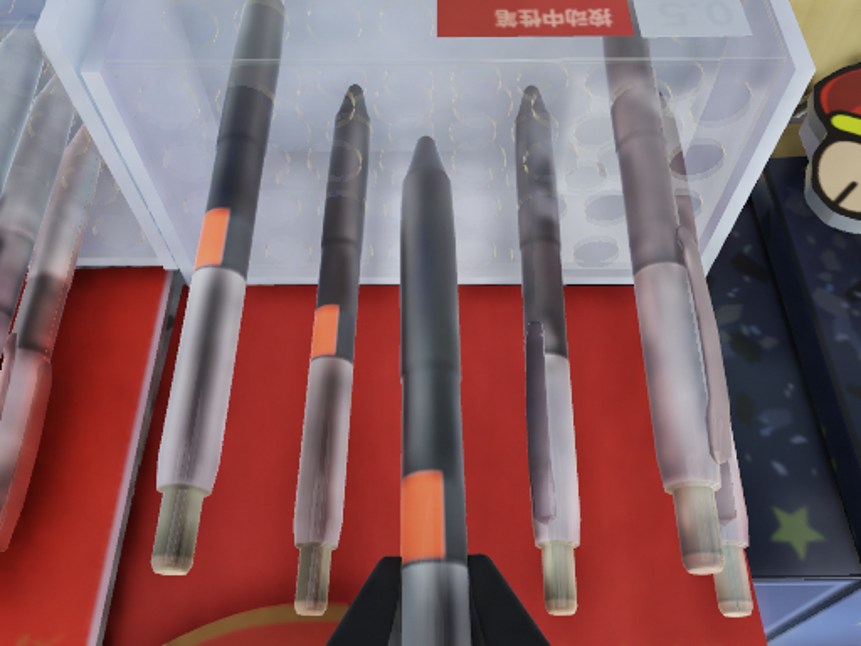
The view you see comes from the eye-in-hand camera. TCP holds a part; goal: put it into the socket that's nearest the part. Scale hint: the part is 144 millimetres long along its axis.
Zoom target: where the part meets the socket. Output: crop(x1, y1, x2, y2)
crop(270, 30, 530, 290)
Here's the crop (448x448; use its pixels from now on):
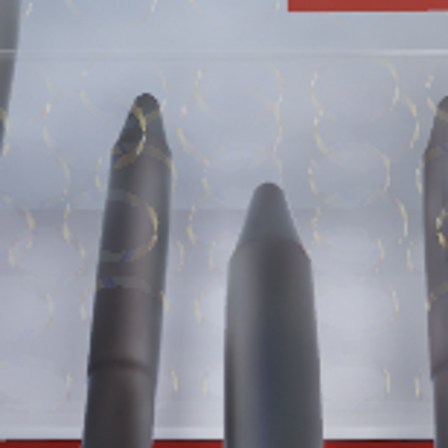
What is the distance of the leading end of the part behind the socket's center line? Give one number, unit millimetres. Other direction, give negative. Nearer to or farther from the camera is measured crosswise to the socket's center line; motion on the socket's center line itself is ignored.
1
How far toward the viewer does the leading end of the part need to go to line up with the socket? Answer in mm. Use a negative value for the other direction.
1
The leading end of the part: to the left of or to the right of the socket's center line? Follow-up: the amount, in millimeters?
right, 5 mm
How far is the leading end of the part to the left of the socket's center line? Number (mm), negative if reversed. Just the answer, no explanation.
-5
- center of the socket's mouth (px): [230, 132]
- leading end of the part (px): [268, 188]
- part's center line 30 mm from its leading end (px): [272, 380]
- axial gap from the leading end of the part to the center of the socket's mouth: 9 mm
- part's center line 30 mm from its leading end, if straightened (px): [266, 381]
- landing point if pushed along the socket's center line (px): [268, 138]
